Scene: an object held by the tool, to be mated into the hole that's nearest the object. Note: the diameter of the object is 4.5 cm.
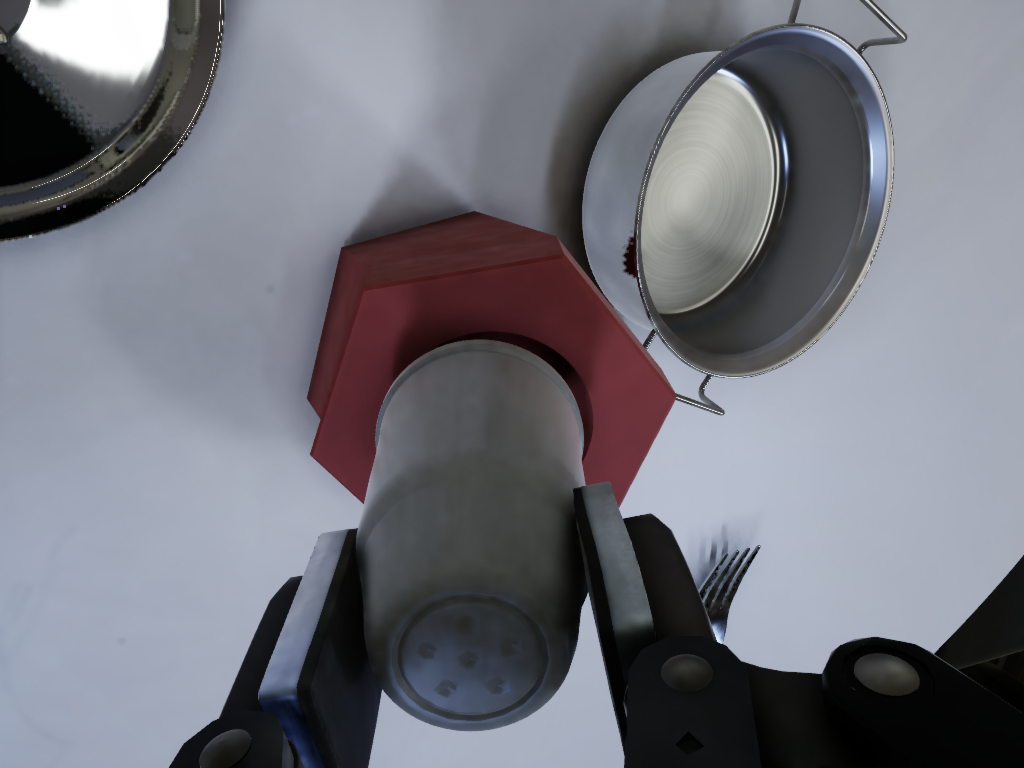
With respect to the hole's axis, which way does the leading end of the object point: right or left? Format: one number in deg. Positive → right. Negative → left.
1
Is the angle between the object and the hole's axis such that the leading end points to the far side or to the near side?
far side
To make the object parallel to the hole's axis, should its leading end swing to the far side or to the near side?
near side
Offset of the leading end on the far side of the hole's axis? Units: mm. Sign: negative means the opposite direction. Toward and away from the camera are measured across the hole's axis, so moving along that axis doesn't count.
-4.5
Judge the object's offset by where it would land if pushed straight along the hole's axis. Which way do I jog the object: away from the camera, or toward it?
away
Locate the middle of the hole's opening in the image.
(492, 426)
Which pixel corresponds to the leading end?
(480, 434)
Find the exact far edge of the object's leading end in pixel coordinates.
(482, 522)
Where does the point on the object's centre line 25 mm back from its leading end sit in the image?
(478, 488)
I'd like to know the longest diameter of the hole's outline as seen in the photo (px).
203
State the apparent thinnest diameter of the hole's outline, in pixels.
179
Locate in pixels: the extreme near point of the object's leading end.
(478, 337)
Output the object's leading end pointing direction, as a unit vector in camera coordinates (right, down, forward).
[-0.02, -0.35, 0.94]
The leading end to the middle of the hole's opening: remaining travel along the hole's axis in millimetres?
12.1 mm
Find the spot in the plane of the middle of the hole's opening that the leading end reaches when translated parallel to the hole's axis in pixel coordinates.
(480, 410)
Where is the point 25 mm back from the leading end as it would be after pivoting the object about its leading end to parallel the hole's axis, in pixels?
(480, 496)
